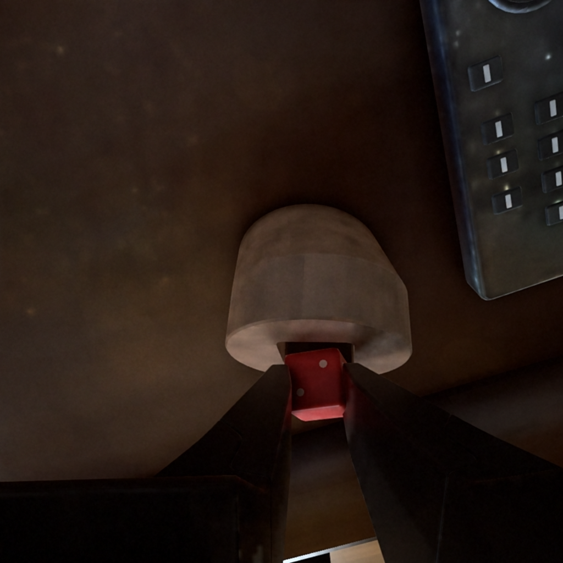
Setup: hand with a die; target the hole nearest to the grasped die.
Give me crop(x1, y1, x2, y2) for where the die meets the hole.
crop(250, 260, 420, 430)
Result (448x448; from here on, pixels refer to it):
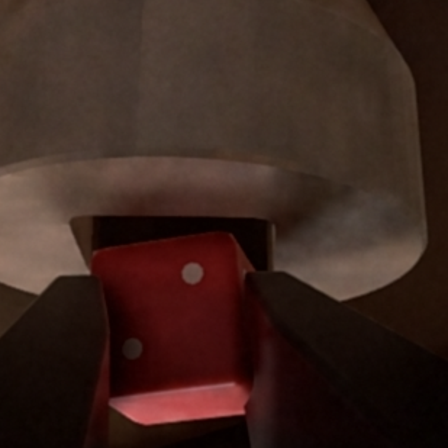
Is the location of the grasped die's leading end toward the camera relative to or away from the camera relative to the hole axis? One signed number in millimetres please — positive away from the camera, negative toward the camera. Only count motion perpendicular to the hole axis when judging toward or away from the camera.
-0.4
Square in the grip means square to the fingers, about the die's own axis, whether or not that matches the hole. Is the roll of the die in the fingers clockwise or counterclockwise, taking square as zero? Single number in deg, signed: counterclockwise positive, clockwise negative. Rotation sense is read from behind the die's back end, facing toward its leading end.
20
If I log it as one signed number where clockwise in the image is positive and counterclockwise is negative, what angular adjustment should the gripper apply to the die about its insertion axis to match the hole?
10°
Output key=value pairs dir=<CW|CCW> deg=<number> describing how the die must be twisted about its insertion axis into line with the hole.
dir=CW deg=10
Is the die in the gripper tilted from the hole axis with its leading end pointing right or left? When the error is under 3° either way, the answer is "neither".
Left
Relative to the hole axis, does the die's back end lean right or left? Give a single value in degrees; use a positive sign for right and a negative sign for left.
6
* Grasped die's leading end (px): [175, 257]
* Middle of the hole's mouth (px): [175, 250]
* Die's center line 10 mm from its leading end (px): [184, 361]
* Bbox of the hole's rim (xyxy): [64, 214, 275, 281]
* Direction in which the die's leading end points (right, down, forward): [-0.04, -0.87, 0.48]
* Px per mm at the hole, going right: 10.3
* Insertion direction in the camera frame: [0.06, -0.88, 0.47]
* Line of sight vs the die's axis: 71°
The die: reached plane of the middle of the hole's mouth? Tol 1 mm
Yes
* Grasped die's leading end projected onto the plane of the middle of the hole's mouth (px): [175, 248]
